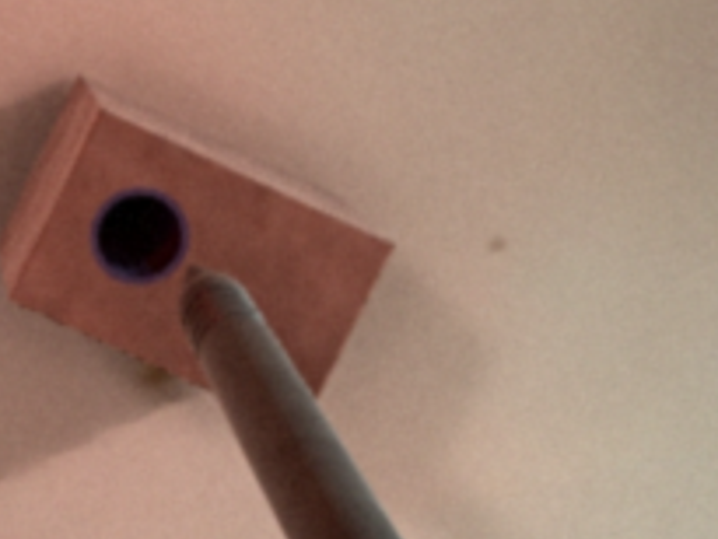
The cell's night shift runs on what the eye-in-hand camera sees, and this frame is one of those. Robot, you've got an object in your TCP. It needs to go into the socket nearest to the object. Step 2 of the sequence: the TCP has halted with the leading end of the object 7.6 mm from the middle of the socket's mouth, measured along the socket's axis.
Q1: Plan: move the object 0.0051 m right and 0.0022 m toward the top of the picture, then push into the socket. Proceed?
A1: No. That move goes the wrong way. Swing the object's back end 4° toward the top of the picture, pivoting on its leading end. Shift the object 0.0051 m left and 0.0022 m toward the top of the picture. Then push it straight in.
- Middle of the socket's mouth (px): (139, 236)
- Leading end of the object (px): (190, 267)
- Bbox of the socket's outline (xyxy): [97, 194, 182, 277]
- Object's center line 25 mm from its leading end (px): (227, 333)
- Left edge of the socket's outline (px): (97, 236)
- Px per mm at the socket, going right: 8.2
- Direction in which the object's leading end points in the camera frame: [-0.06, -0.22, 0.97]
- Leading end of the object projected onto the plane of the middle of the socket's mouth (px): (181, 253)
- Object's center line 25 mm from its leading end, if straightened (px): (222, 317)
